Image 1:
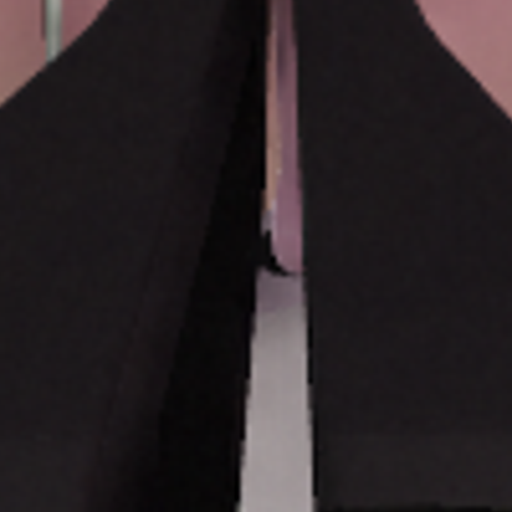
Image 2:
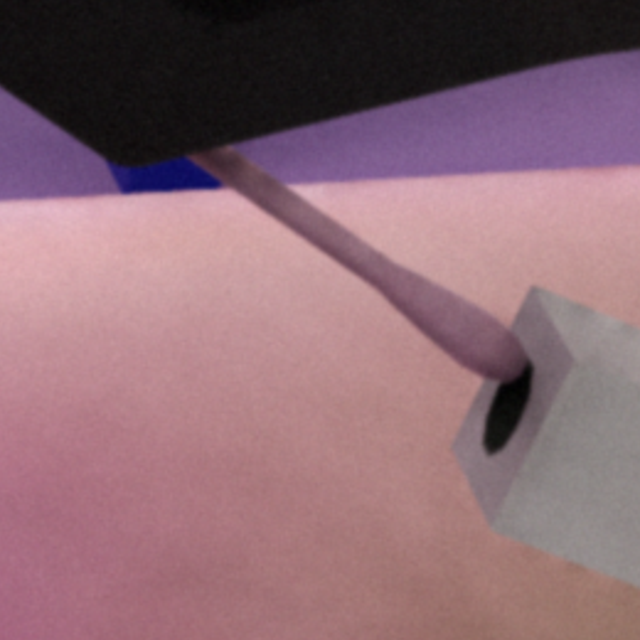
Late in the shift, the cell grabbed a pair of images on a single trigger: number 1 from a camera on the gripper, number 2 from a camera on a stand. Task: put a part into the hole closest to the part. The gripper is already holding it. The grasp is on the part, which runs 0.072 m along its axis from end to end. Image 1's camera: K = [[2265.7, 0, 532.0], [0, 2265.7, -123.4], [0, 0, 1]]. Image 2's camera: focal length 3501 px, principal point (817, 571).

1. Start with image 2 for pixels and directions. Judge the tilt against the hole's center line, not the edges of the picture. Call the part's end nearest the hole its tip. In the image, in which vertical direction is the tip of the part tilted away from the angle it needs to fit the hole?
Down
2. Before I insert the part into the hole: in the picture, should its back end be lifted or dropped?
Dropped
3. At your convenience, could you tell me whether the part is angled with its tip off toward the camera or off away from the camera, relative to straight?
Away
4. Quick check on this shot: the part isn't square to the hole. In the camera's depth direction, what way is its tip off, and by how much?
Away from the camera, 10°
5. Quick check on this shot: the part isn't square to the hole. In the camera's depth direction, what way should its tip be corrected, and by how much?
Toward the camera, 10°
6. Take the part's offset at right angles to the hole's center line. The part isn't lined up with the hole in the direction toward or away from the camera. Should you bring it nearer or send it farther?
Farther
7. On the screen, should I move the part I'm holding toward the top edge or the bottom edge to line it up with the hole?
bottom
